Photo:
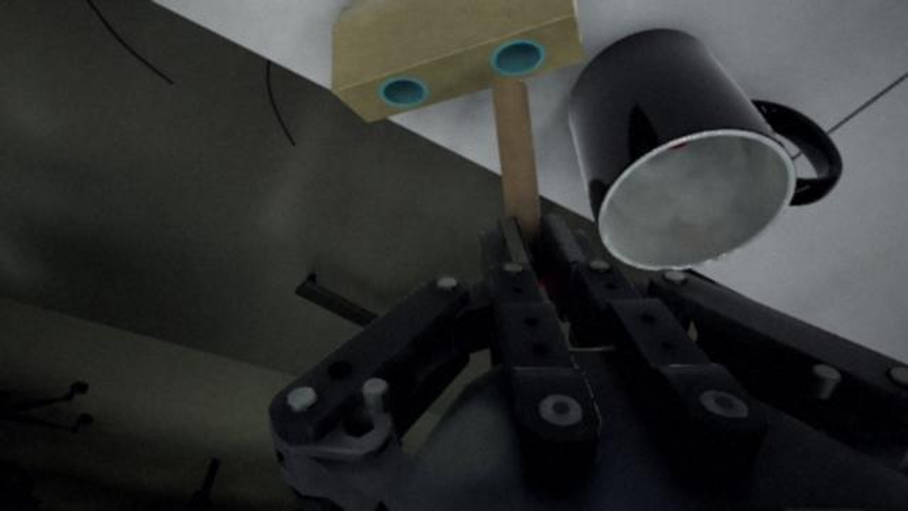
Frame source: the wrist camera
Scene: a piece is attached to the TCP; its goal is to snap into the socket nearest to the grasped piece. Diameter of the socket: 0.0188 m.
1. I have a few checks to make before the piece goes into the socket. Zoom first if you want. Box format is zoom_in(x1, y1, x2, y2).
zoom_in(390, 10, 600, 220)
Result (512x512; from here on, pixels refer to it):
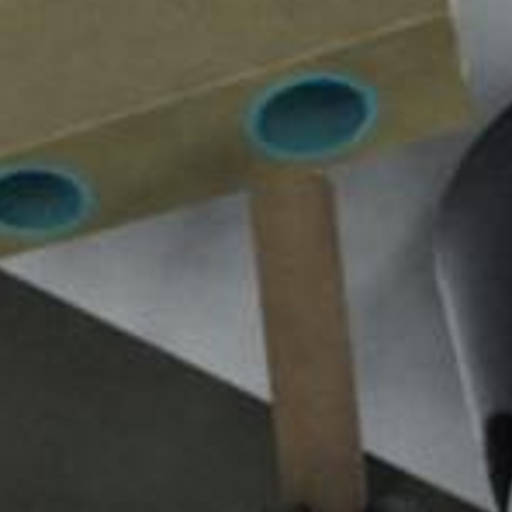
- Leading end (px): (291, 200)
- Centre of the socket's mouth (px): (311, 118)
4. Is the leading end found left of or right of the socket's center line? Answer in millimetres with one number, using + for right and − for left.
-4.6
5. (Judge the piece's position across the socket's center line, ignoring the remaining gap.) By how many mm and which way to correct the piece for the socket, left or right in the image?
4.6 mm right
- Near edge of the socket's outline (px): (308, 81)
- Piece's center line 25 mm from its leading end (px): (305, 323)
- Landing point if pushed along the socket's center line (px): (284, 122)
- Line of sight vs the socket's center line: 53°
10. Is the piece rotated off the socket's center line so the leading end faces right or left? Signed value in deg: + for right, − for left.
-1
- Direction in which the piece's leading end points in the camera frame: [-0.04, -0.92, 0.38]
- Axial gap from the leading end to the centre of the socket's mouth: 15.5 mm
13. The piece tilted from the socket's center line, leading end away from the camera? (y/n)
Yes
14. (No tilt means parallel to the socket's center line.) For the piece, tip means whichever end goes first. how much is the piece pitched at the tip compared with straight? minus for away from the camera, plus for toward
-7°
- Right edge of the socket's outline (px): (366, 109)
